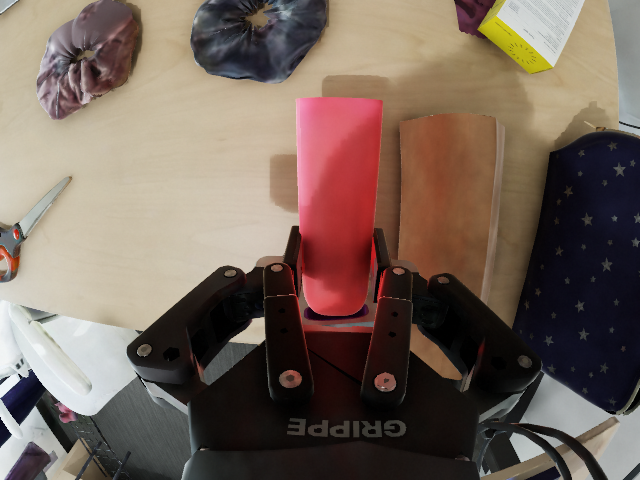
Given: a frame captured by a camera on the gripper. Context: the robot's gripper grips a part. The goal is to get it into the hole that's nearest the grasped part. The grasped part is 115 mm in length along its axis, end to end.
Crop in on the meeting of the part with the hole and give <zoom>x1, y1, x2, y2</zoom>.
<zoom>200, 100, 560, 460</zoom>
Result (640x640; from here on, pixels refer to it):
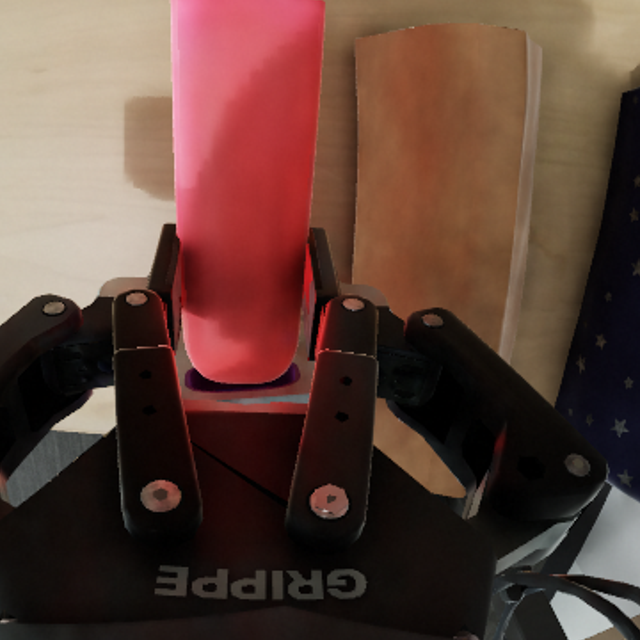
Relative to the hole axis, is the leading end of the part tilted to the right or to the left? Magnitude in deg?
left, 4.6 degrees
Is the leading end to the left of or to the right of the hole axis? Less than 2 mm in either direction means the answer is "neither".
neither
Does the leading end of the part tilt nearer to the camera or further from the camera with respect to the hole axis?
further
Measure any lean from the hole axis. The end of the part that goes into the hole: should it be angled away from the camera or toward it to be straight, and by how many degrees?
Toward the camera, 2.7°
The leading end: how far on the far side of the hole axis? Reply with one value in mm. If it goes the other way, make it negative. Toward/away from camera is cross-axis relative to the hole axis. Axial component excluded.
-7
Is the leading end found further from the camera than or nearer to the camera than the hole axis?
nearer
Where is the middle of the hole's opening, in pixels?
[242, 375]
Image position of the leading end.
[241, 376]
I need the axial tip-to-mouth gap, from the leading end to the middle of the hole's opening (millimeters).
4 mm
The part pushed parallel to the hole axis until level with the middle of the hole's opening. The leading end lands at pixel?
[241, 385]
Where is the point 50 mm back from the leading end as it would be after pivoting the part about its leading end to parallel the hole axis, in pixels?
[231, 227]
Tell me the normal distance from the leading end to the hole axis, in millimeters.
7 mm
